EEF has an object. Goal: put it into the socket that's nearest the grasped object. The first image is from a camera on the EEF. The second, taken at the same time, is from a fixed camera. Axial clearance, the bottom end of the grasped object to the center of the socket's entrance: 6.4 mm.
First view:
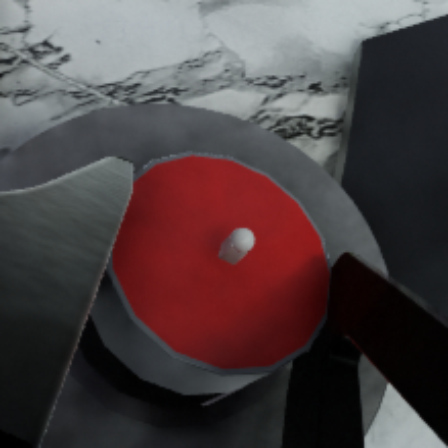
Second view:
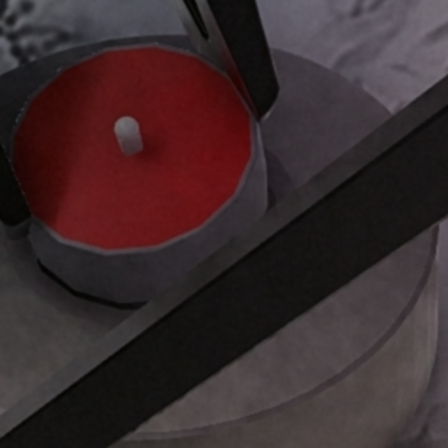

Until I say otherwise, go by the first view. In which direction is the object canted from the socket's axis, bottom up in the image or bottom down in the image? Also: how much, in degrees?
down, 6.8°
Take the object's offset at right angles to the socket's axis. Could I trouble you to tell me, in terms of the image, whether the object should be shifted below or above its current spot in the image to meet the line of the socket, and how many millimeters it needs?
Below, 1 mm
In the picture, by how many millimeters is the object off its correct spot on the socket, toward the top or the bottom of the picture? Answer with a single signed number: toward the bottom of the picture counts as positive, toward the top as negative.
-1 mm
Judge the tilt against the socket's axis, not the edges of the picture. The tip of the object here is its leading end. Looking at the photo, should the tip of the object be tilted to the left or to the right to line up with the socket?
To the right.
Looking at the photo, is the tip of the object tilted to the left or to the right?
To the left.
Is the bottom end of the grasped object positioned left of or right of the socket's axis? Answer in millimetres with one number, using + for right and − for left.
2
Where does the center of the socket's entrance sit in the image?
(178, 301)
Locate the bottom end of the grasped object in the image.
(193, 287)
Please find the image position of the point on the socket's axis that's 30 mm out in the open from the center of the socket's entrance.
(217, 246)
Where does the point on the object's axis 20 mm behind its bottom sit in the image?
(246, 235)
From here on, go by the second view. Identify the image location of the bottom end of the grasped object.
(144, 196)
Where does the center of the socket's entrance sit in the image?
(151, 217)
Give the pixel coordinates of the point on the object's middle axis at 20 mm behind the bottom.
(125, 123)
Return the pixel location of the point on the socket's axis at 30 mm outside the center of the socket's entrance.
(136, 74)
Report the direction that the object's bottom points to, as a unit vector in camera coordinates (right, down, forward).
[0.16, 0.53, 0.83]
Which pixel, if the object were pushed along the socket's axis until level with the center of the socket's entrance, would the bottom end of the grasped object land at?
(147, 225)
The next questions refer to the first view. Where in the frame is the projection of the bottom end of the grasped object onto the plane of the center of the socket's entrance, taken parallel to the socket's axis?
(186, 296)
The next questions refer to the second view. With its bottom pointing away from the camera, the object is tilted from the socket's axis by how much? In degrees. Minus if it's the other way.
12.3
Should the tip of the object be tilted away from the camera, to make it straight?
No
